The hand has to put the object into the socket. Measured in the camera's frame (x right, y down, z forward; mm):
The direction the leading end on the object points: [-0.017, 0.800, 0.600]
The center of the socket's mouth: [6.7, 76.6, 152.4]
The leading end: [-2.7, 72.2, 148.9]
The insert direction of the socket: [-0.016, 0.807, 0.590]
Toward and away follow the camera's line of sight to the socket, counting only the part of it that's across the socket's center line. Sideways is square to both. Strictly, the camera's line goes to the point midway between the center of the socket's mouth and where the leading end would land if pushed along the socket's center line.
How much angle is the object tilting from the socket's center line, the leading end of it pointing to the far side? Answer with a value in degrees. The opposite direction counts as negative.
+1

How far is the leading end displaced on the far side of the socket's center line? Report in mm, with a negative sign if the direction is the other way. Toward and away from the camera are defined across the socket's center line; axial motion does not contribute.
-1

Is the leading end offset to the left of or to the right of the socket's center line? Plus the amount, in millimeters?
left, 9 mm
